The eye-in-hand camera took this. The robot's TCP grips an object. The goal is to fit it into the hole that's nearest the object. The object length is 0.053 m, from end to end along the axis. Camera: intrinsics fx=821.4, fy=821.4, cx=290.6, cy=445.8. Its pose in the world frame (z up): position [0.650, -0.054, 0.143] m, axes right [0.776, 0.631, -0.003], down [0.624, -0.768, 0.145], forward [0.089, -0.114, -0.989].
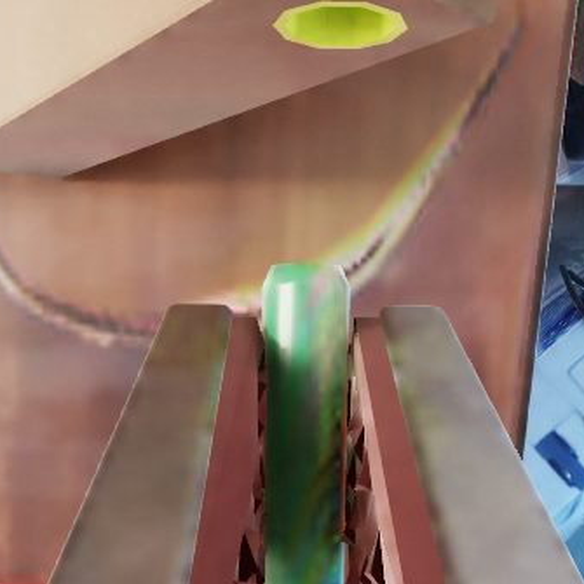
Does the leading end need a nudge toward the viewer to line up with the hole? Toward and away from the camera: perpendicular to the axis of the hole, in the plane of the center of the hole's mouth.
no
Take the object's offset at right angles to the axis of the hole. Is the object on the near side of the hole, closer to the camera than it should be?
Yes
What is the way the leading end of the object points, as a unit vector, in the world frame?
[-0.62, 0.78, 0.00]
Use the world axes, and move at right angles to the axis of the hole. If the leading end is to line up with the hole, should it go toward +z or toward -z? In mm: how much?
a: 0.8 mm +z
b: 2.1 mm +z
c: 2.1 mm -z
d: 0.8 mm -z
c
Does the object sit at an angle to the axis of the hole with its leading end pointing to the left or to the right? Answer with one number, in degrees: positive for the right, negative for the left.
-1
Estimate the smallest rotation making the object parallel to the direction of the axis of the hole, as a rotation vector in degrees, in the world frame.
[0, 0, -1]
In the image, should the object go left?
No
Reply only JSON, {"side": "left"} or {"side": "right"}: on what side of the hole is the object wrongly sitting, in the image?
{"side": "left"}
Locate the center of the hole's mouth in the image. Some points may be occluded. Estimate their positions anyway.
(340, 27)
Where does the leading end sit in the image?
(306, 265)
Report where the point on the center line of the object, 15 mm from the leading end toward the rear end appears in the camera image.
(304, 452)
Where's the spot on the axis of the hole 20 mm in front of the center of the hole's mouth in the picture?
(331, 285)
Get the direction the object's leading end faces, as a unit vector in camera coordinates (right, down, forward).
[0.01, -0.99, -0.14]
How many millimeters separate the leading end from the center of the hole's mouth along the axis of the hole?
18.6 mm
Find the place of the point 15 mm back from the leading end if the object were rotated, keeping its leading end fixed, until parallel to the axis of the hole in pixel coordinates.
(300, 452)
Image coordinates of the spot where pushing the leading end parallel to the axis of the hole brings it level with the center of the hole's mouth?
(313, 16)
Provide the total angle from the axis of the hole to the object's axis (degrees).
1
